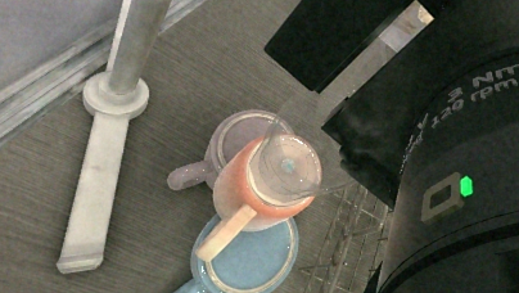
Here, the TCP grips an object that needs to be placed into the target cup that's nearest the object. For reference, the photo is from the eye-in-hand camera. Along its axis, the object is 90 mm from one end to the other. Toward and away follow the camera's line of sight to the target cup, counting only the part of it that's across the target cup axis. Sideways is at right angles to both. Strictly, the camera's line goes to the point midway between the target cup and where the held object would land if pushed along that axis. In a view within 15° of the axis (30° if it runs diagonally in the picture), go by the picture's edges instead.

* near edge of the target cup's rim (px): [289, 162]
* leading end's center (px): [355, 129]
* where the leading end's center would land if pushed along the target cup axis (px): [334, 144]
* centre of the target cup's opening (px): [328, 136]
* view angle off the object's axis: 37°
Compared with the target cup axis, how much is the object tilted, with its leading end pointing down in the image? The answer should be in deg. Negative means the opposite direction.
-1
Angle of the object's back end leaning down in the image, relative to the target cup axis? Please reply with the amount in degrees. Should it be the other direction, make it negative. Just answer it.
+1
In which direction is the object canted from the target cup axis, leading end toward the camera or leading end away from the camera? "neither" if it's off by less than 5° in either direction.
neither
